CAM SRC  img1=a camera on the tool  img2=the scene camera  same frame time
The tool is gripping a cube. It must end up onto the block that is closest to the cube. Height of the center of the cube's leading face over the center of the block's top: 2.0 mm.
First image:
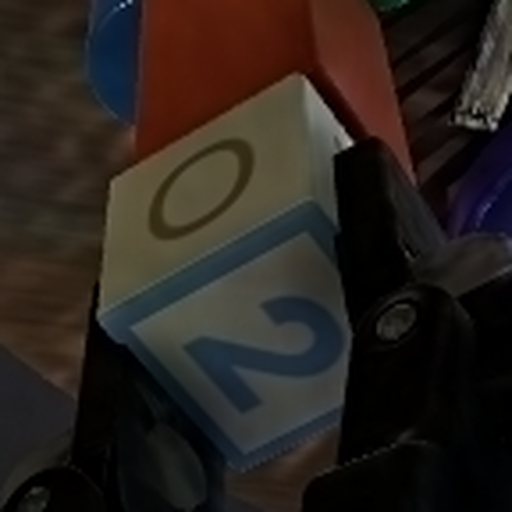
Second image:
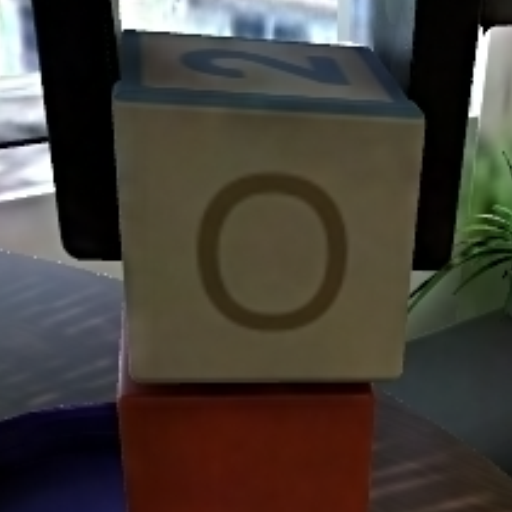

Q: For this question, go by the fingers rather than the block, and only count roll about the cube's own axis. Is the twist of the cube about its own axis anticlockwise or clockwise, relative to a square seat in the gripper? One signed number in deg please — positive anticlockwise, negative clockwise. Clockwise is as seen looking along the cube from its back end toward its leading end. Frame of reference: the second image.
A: 1
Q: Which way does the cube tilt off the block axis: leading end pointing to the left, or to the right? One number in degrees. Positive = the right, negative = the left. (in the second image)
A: -1
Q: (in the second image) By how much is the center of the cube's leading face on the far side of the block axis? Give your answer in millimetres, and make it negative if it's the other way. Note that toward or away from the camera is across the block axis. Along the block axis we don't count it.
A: -0.9
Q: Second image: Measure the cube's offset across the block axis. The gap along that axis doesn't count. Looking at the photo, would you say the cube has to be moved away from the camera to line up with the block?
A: Yes
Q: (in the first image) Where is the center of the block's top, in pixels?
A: (280, 193)
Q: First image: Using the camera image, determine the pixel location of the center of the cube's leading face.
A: (264, 203)
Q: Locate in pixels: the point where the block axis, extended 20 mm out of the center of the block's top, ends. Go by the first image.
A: (288, 282)
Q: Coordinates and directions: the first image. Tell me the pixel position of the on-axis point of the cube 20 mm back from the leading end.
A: (269, 293)
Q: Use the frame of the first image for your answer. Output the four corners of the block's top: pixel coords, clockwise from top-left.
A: (128, 167), (317, 59), (427, 218), (247, 313)
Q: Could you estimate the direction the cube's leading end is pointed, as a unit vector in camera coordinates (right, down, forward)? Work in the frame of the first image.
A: [-0.05, -0.56, 0.82]
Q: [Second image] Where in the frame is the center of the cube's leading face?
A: (258, 329)
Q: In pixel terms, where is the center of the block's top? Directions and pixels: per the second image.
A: (242, 341)
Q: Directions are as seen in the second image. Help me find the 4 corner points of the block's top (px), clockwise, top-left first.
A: (121, 292), (343, 294), (378, 395), (115, 398)
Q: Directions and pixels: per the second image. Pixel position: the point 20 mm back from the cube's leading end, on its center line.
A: (260, 164)
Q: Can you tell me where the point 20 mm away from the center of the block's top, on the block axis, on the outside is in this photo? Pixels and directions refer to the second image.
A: (240, 179)
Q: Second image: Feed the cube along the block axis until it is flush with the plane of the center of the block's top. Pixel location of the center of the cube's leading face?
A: (258, 344)
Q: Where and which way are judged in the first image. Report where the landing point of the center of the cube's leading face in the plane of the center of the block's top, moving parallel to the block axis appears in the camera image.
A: (264, 194)
